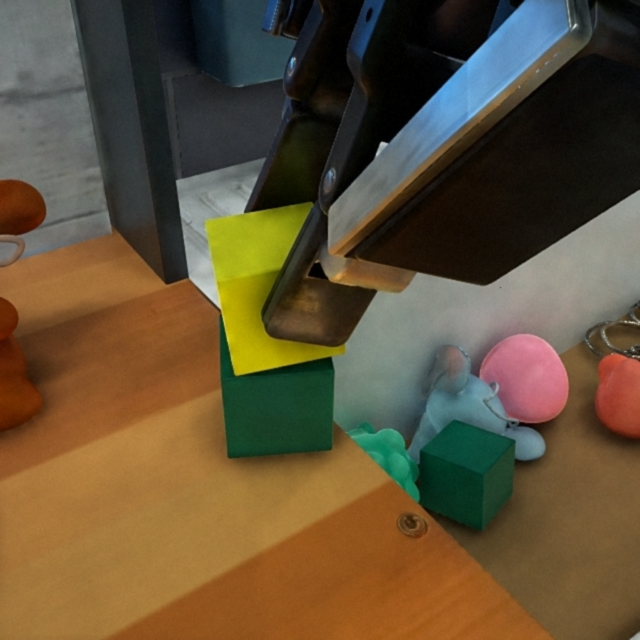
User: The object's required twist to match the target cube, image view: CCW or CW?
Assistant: CW

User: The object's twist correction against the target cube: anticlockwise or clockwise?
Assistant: The twist correction is clockwise.

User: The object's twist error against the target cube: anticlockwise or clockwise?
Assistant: The twist error is anticlockwise.

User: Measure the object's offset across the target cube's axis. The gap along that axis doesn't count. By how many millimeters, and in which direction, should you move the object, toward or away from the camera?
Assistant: 1.1 mm toward the camera

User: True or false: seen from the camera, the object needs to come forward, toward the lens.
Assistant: True

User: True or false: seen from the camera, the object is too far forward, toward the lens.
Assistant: False

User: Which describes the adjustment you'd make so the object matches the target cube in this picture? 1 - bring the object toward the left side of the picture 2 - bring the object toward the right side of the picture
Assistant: 1

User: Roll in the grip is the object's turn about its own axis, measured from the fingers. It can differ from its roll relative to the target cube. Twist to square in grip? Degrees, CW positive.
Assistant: +3°

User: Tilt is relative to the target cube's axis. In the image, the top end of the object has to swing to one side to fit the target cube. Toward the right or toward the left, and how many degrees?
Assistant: Toward the right, 5°
